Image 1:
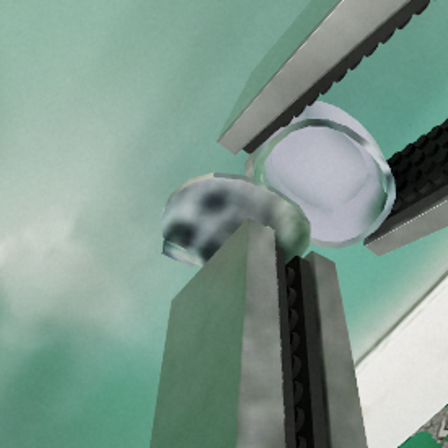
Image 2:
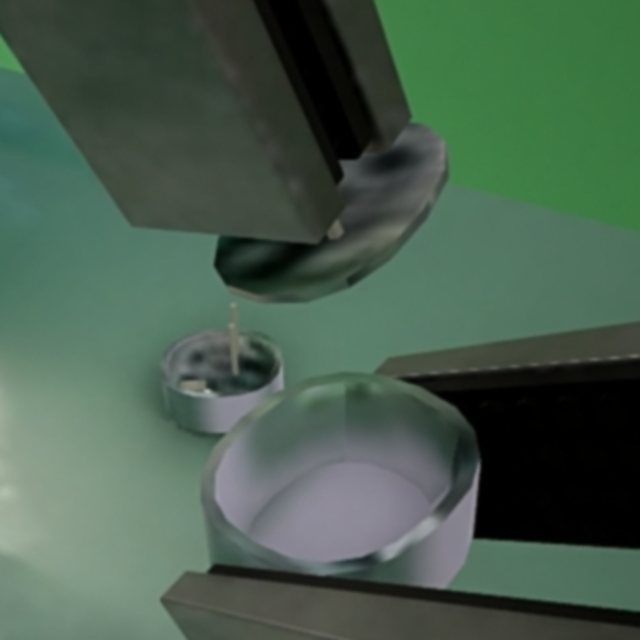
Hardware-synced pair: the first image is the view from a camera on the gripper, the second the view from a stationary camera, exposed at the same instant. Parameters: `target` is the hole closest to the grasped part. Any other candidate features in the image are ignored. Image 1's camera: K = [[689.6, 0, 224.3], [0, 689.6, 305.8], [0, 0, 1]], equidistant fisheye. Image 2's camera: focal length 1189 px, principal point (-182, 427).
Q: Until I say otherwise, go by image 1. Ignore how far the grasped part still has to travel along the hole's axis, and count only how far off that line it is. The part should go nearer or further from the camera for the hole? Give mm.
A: Further, 3.0 mm.
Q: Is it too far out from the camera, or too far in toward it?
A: Too far in toward the camera, 3.0 mm.
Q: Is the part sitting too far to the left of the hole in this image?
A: Yes
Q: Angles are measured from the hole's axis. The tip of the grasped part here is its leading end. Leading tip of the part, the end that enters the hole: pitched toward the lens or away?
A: Toward the lens
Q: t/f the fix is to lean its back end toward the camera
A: true
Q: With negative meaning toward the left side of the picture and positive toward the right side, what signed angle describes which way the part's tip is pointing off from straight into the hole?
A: +3°
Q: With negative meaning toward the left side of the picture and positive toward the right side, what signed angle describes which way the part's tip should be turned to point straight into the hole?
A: -3°
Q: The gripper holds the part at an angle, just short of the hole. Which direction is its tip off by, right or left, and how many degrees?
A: Right, 3 degrees
